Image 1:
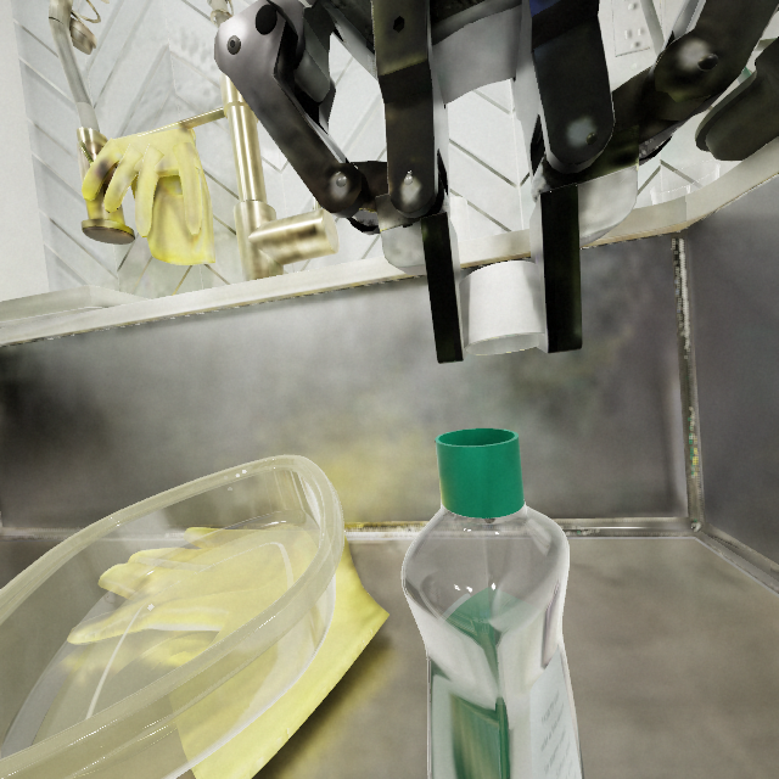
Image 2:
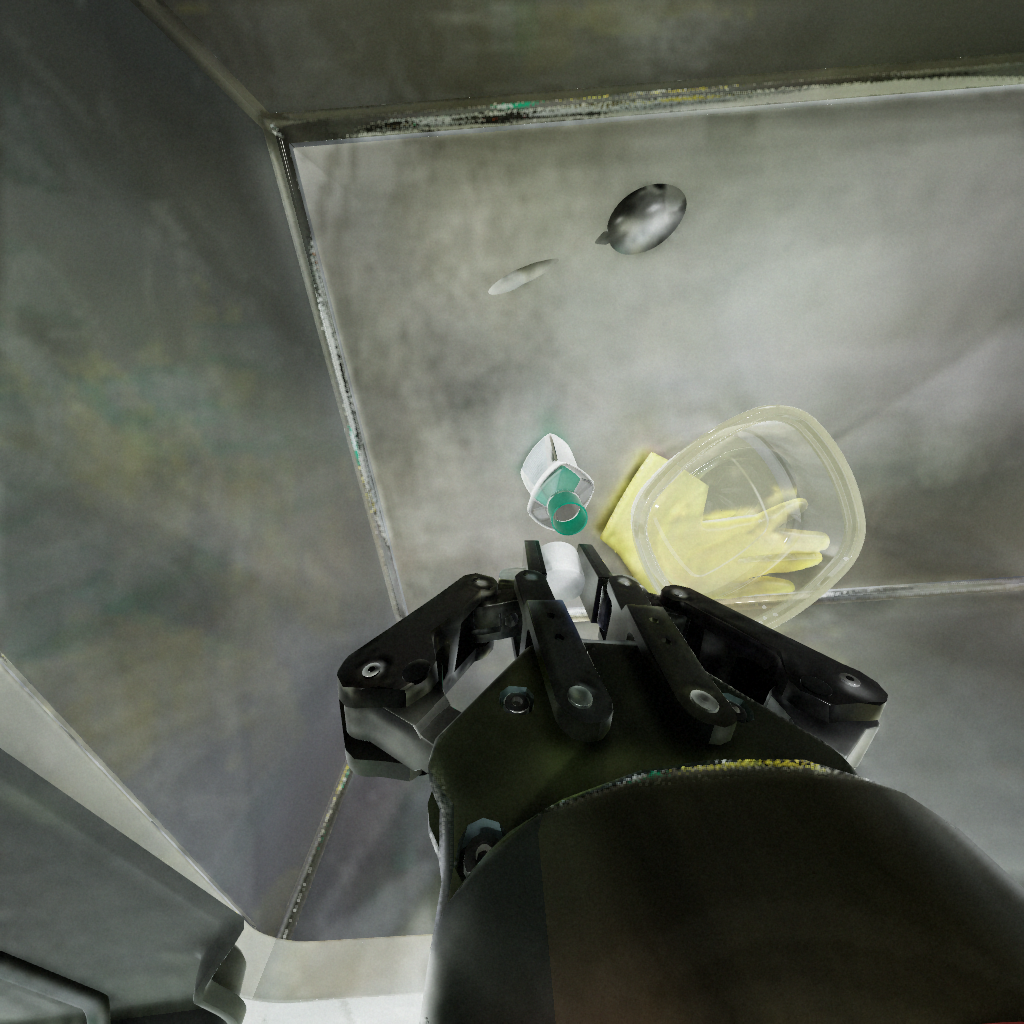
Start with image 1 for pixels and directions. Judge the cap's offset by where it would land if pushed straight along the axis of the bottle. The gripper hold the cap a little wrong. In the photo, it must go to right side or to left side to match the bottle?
Left side

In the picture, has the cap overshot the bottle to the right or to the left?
It has overshot to the right.

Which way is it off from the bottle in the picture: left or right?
Right

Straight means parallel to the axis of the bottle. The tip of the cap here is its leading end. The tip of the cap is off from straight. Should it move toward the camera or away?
away

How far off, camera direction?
12.2 mm too far from the camera.
